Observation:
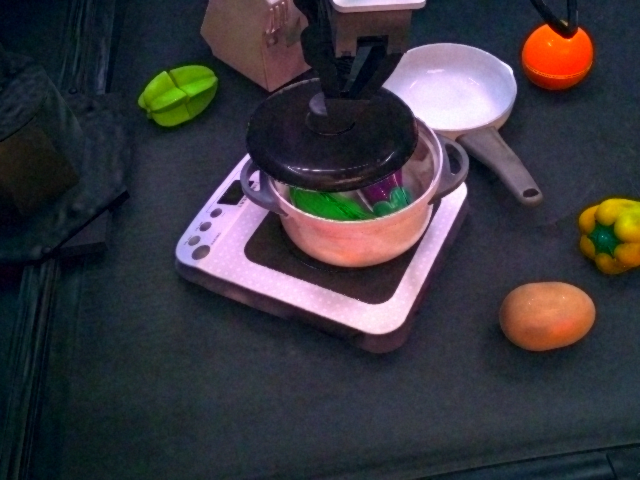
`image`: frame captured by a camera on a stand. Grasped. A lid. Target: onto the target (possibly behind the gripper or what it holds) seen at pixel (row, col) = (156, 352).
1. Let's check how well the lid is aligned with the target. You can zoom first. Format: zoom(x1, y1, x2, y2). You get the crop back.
zoom(110, 0, 480, 370)
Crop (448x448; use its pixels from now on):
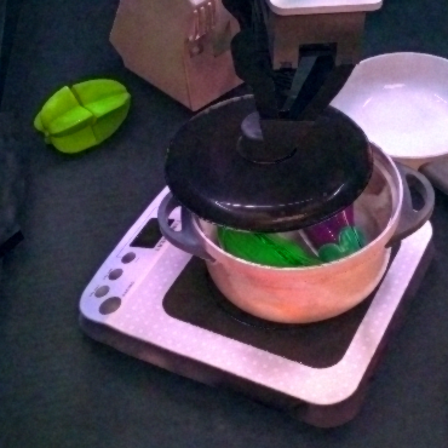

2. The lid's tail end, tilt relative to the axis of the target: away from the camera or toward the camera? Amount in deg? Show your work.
Bottom at x=268, y=161
10 mm back along its center line: x=267, y=147
If it were straight, that would be at x=267, y=147
The difference has a component of 0.3 px away from the camera
At about 1.2 px/mm, that's 0.3 / 1.2 = 0.2 mm
Its tail end leans asin(0.2 / 10) = 1° that way, so its bottom points toward the camera
=> Away, 1°

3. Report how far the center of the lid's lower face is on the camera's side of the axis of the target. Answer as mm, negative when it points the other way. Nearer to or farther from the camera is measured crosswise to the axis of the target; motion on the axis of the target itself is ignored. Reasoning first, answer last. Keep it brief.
Bottom at x=268, y=161, target at x=293, y=189
Gap along the axis ≈ 2.7 mm
Pushed straight on, it lands at x=268, y=165
Its miss has a component of 25.4 px away from the camera
Scale that way ≈ 1.23 px/mm
Offset = 25.4 / 1.23 = 20.7 mm
=> -20.7

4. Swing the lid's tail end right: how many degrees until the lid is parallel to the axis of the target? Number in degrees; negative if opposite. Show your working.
Bottom at x=268, y=161
10 mm back along its center line: x=267, y=147
If it were straight, that would be at x=267, y=147
The difference has a component of 0.6 px right
At about 1.84 px/mm, that's 0.6 / 1.84 = 0.3 mm
Its tail end leans asin(0.3 / 10) = 2° that way, so its bottom points left
=> -2

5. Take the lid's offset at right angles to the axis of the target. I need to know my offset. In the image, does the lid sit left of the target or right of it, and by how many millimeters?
Left of it, 13.0 mm

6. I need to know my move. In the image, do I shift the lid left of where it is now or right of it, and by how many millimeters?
Right of it, 13.0 mm
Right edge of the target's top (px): x=402, y=181
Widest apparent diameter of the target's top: 216 px
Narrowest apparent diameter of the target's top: 147 px
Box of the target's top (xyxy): [188, 121, 402, 269]
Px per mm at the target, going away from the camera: 1.3
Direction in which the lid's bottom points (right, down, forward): [0.05, 0.66, 0.75]
